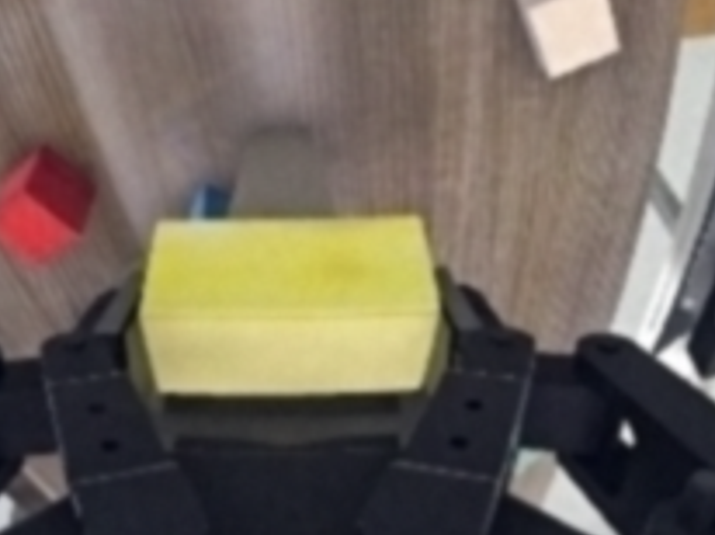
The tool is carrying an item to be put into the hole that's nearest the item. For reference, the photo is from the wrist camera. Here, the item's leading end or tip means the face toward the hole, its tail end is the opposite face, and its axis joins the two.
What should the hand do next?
Move the item 1.6 mm to the left and 3.3 mm away from the viewer. Then push it straight in.
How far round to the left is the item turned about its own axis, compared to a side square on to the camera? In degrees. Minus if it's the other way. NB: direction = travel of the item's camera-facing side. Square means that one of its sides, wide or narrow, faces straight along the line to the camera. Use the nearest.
+1
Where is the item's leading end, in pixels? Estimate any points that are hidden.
(288, 347)
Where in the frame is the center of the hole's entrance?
(282, 359)
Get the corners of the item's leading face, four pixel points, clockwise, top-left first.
(172, 301), (405, 298), (420, 392), (157, 395)
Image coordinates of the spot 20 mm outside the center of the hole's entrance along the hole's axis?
(282, 310)
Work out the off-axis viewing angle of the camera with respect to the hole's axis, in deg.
35°
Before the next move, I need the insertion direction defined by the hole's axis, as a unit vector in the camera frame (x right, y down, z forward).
[-0.01, 0.82, 0.58]
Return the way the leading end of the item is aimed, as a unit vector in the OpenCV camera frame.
[0.02, 0.82, 0.57]
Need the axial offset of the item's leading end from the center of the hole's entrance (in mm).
10.0 mm
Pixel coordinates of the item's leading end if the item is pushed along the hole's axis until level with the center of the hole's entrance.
(288, 370)
